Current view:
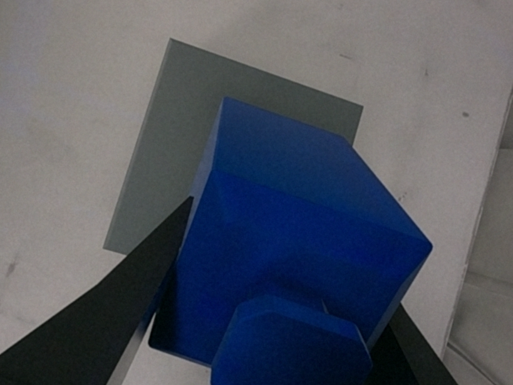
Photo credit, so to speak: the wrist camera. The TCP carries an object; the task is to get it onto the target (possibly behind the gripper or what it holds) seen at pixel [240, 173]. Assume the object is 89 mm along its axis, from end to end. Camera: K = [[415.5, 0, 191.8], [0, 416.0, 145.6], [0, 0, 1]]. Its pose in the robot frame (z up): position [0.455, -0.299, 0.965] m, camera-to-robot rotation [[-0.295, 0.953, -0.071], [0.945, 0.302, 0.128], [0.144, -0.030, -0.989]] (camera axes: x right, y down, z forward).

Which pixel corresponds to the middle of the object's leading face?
x=261, y=173

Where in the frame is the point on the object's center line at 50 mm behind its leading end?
x=271, y=248

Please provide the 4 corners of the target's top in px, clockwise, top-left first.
x=169, y=36, x=365, y=105, x=309, y=307, x=101, y=249

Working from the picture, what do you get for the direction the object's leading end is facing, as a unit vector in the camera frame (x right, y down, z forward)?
[0.10, -0.31, 0.94]

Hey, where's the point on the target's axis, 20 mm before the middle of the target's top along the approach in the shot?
x=254, y=175

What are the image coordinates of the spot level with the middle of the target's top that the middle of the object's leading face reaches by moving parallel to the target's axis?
x=243, y=171

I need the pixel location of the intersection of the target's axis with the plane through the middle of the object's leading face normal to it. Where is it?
x=257, y=176

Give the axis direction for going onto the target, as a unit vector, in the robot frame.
[0.00, 0.00, -1.00]

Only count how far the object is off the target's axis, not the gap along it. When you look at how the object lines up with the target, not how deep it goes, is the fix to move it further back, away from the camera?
No

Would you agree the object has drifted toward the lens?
No

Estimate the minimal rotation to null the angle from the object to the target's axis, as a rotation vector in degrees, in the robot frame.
[-7, -23, 0]

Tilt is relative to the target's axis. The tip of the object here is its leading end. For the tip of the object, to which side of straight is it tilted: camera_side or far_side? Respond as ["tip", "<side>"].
["tip", "far_side"]

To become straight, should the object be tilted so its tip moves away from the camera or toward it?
It should be tilted so its tip moves toward the camera.

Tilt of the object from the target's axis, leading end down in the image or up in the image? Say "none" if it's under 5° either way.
Up

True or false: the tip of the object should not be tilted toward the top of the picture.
True
